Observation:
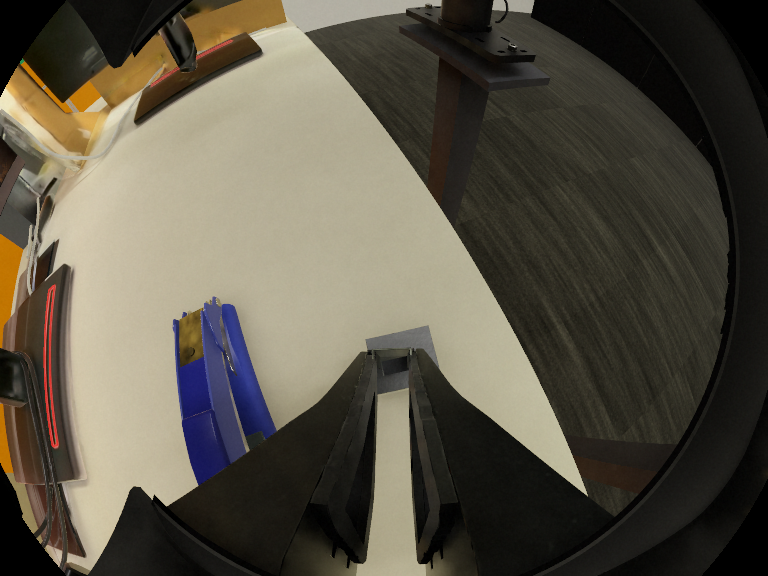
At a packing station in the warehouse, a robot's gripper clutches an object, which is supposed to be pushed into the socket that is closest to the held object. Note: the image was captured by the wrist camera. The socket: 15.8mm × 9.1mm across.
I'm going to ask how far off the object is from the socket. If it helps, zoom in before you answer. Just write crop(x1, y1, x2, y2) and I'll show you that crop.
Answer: crop(330, 300, 430, 400)
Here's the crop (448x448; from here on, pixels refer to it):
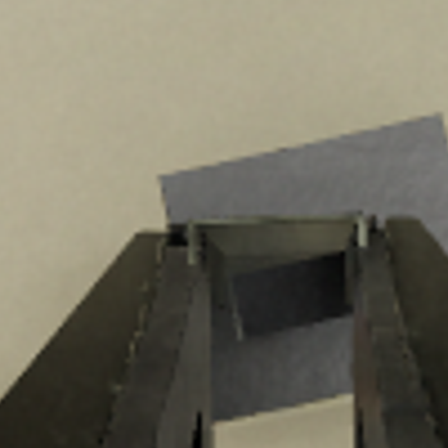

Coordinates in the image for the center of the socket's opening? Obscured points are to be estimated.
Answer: (308, 277)

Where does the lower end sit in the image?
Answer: (285, 276)

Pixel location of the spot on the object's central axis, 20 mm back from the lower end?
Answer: (281, 265)

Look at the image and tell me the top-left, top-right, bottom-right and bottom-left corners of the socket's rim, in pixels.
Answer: (219, 250), (376, 214), (398, 303), (238, 340)

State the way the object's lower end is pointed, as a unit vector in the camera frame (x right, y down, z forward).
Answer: [0.05, 0.29, 0.96]

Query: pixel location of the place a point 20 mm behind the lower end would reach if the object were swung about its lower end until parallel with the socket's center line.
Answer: (282, 245)

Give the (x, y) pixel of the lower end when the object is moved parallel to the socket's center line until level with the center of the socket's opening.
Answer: (286, 282)

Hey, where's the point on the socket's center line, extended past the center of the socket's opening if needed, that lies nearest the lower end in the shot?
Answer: (308, 271)

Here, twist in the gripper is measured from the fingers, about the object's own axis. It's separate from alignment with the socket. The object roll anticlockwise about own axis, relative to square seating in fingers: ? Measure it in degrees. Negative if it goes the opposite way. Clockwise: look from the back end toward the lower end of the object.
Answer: 1

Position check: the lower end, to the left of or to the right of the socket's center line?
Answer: Left

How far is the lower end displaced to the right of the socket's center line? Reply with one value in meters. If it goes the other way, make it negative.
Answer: -0.0022

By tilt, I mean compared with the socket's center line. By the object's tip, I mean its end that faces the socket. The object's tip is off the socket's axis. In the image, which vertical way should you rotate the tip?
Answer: Down

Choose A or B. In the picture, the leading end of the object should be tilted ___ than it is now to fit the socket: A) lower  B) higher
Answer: A

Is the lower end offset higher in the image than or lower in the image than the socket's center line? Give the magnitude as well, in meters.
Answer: Lower, 0.0005 m

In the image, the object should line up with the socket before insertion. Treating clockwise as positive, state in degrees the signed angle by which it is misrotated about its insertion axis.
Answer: +11°

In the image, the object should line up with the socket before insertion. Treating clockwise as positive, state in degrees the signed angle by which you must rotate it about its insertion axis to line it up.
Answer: -11°
